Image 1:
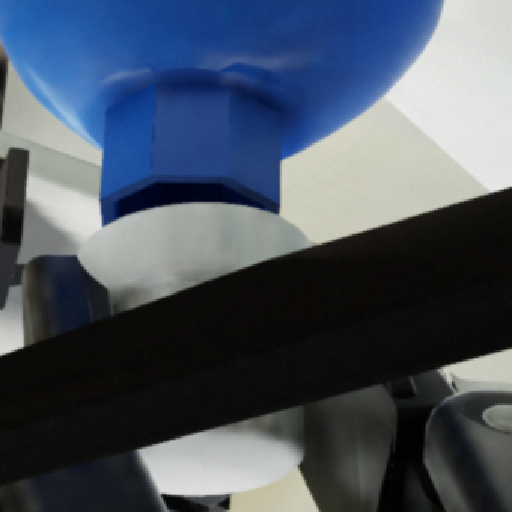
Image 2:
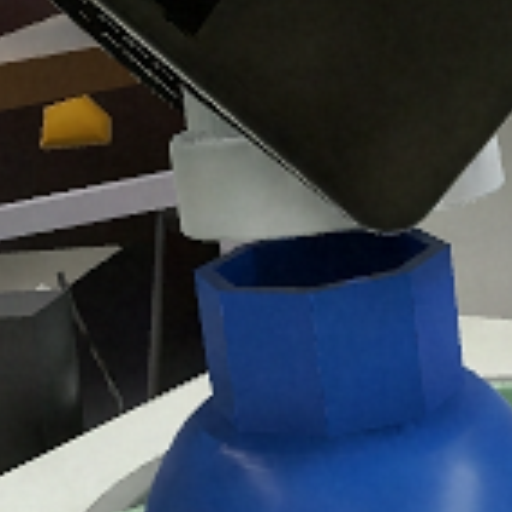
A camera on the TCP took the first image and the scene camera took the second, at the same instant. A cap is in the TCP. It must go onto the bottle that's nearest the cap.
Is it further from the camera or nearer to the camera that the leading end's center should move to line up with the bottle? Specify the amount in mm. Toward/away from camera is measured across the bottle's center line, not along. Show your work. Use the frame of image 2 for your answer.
Image 2: leading end at [342, 211], bottle at [320, 257]
Image 1: leading end at [192, 257], bottle at [189, 220]
Let g be the gap along the axis, d the offset away from image 2's camera, and s the offset to the right in image 2
s ≈ 2.1 mm
In image 2 it looks 3.3 mm out along the axis: 0.97 g + 0.24 d = 3.3
In image 1 it looks 0.5 mm across the axis (right is positive): 0.96 d - 0.26 s = 0.5
Solving: g = 3.1 mm, d = 1.1 mm
=> Nearer, 1.1 mm
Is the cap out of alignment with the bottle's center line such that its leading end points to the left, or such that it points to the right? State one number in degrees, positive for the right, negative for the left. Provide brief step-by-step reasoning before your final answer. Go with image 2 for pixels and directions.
Leading end at [342, 211]
10 mm back along its center line: [322, 83]
If it were straight, that would be at [326, 84]
The difference has a component of 3.7 px to the left
At about 13.05 px/mm, that's 3.7 / 13.05 = 0.3 mm
Its rear end leans asin(0.3 / 10) = 2° that way, so its leading end points to the right
=> +2
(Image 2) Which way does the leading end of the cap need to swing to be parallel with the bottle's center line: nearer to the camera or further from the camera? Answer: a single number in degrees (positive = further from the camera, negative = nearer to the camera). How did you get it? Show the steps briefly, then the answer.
If it were straight, the cap would be seen about 77° from end-on
It's seen about 84° from end-on
Its rear end leans 84 - 77 = 7° further from the camera, so its leading end points nearer to the camera
=> +7
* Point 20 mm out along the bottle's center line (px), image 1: [181, 395]
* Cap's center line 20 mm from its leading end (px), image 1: [207, 433]
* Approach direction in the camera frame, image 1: [0.10, -0.88, 0.46]
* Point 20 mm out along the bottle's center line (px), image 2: [287, 0]
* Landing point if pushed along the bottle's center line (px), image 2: [347, 250]
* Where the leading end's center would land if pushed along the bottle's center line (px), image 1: [193, 231]
